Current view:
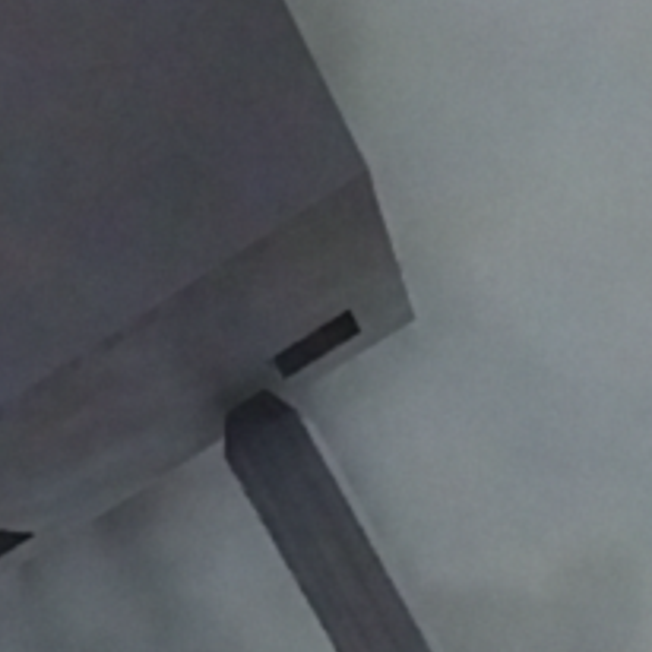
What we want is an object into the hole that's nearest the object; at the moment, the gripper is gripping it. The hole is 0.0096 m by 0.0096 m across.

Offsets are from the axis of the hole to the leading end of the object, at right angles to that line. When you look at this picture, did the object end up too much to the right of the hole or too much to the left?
left
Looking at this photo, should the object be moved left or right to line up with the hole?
It should be moved right.
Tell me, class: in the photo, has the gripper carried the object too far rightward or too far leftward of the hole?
It has carried it too far leftward.
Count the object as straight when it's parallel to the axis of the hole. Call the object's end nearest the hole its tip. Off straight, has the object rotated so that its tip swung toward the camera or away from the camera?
Away from the camera
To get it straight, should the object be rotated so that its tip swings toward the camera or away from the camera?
Toward the camera
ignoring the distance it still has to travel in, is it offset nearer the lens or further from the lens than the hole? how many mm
further from the lens, 5.4 mm
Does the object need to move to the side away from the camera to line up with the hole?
No
